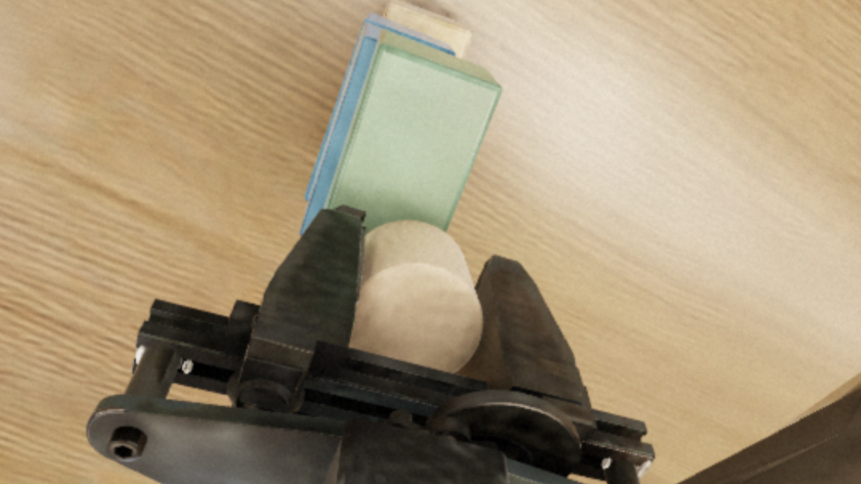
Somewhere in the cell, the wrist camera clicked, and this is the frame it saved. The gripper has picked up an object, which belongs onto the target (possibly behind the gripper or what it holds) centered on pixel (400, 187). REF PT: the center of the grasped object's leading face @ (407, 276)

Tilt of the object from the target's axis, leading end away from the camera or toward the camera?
away
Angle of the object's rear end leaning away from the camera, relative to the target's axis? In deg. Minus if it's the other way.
-3
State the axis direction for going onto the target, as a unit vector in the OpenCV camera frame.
[-0.09, -0.41, 0.91]
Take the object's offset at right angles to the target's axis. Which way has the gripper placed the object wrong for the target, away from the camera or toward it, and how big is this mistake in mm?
Away from the camera, 22.9 mm.
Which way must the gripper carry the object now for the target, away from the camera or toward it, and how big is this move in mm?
Toward the camera, 22.9 mm.
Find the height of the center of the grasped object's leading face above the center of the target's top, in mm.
1.8
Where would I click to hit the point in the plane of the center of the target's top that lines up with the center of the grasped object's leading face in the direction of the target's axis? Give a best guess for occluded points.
(407, 273)
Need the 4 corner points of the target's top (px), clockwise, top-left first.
(380, 41), (505, 88), (416, 311), (303, 278)
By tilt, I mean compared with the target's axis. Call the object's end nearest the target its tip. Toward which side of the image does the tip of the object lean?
Left
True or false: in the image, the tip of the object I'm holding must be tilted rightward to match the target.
True
